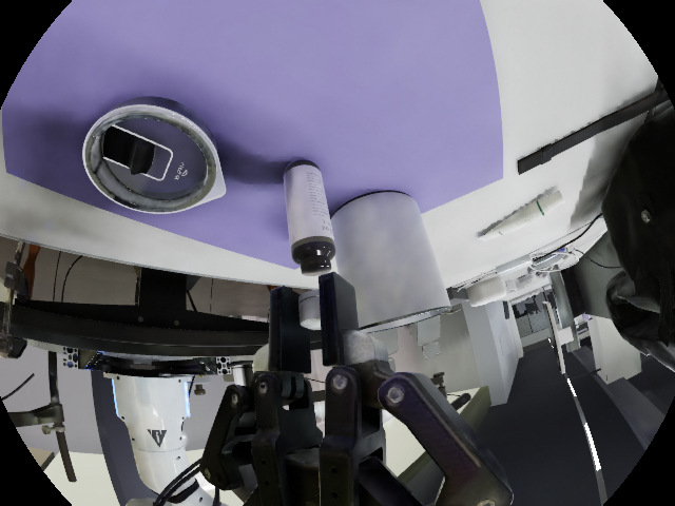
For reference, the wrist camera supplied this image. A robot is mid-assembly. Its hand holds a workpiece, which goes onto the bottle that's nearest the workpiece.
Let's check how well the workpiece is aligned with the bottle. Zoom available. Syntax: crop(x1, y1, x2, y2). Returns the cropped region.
crop(270, 230, 380, 340)
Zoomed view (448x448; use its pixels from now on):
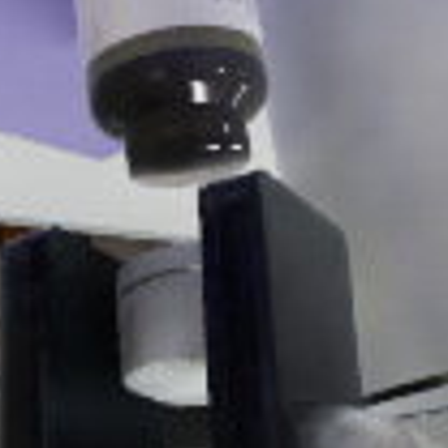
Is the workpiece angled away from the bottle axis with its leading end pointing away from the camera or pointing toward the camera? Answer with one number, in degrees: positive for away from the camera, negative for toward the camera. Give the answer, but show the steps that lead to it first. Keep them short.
If it were straight, the workpiece would be seen about 76° from end-on
It's seen about 68° from end-on
Its back end leans 76 - 68 = 8° toward the camera, so its leading end points away from the camera
=> 8
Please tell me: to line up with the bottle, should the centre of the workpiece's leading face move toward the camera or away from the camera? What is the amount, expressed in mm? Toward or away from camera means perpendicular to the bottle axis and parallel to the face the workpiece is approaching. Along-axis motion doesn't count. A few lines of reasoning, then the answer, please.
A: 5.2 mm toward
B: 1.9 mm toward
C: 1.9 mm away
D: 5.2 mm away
Leading end at (209, 274), bottle at (190, 166)
Gap along the axis ≈ 15.6 mm
Pushed straight on, it lands at (189, 152)
Its miss has a component of 14.1 px toward the camera
Scale that way ≈ 2.72 px/mm
Offset = 14.1 / 2.72 = 5.2 mm
=> D
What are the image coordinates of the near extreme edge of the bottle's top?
(186, 144)
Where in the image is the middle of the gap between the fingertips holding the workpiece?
(172, 238)
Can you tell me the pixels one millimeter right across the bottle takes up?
7.9
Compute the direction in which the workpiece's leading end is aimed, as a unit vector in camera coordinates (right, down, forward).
[-0.08, -0.84, 0.53]
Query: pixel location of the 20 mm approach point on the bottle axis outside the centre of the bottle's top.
(215, 318)
